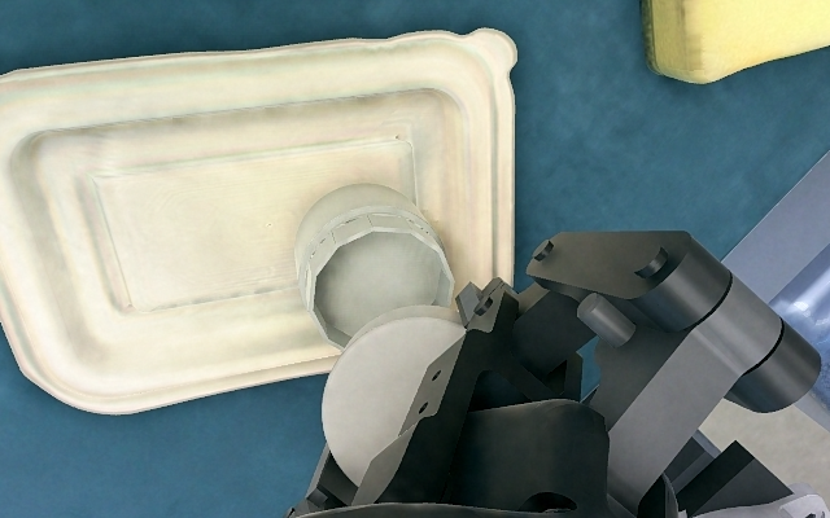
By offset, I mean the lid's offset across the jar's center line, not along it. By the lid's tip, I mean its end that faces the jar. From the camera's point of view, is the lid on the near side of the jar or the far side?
The far side.
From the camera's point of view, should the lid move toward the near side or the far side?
Toward the near side.
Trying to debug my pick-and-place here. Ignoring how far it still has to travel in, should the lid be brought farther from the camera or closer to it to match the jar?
Closer
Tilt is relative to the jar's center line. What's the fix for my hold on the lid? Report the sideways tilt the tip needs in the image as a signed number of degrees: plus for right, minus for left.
-10°
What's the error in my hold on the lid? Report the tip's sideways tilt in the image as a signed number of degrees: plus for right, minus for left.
10°
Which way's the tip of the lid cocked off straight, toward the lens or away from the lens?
Away
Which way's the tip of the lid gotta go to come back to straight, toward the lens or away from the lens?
Toward
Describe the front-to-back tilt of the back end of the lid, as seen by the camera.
Leaning toward the camera
